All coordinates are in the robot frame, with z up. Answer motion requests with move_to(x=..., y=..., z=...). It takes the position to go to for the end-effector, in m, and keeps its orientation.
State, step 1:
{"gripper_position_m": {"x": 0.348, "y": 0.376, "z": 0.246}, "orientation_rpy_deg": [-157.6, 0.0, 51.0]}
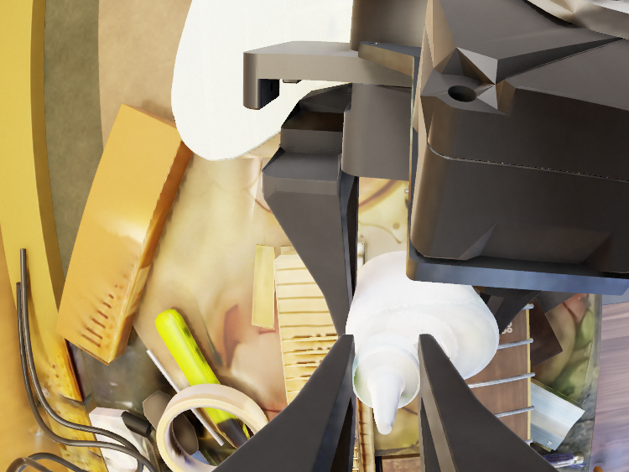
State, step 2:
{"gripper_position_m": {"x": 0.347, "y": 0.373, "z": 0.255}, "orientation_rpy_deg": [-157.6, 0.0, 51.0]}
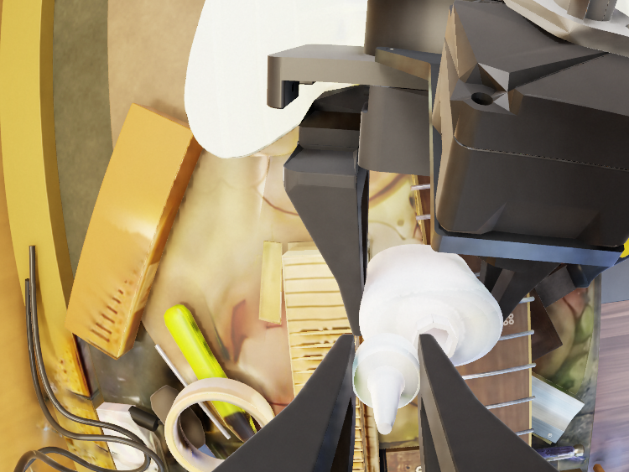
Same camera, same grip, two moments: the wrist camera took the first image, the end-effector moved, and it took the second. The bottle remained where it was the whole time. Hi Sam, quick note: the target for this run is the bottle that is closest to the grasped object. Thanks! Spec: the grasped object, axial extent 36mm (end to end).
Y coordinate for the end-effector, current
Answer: 0.373
